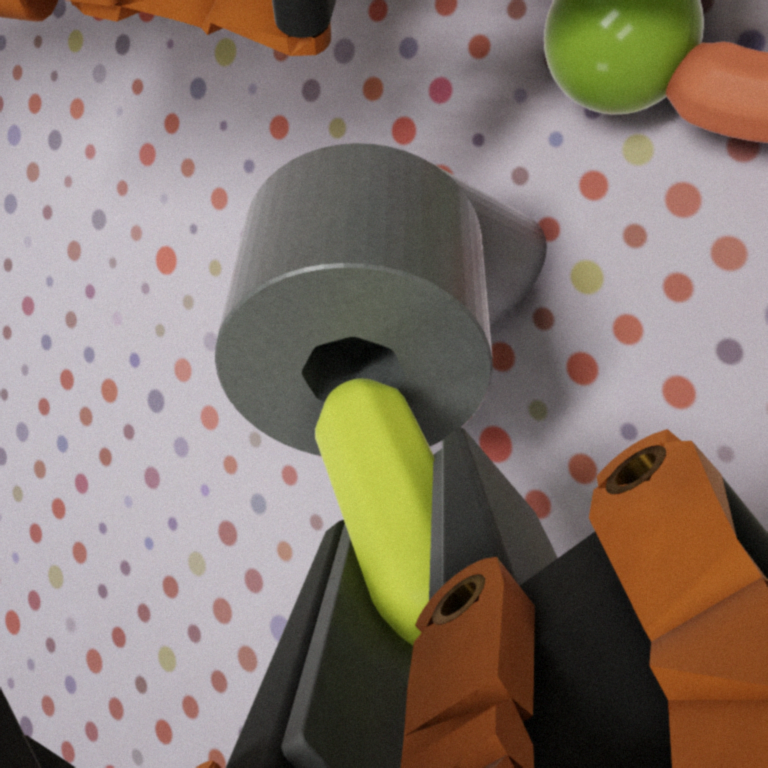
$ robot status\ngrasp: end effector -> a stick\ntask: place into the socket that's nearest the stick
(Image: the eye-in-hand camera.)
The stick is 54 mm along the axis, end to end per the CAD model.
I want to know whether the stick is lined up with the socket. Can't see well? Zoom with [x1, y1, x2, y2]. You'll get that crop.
[170, 300, 560, 690]
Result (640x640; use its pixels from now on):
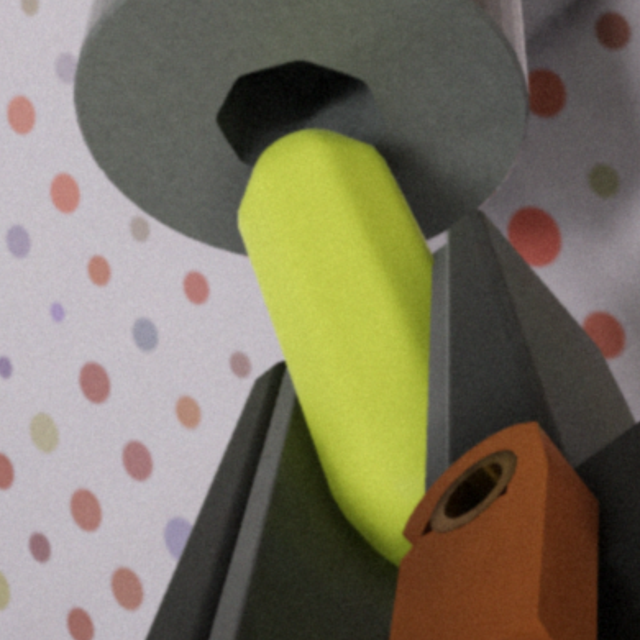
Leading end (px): (303, 169)
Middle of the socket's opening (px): (301, 123)
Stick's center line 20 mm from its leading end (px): (351, 283)
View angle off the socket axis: 46 deg
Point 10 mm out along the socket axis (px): (296, 187)
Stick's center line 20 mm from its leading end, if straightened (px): (294, 306)

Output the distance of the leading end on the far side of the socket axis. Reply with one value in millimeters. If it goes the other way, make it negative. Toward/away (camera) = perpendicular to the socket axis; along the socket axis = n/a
4.8

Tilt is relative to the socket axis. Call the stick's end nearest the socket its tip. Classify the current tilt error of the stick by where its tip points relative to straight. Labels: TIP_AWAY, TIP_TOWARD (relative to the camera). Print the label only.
TIP_AWAY

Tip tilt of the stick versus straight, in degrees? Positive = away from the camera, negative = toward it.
+10°

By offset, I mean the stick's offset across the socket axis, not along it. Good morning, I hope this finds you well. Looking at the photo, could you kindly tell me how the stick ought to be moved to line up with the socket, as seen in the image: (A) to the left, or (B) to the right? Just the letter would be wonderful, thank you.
A

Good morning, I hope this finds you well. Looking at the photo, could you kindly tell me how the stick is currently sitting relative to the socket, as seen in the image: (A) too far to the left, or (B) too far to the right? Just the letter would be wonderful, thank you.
B
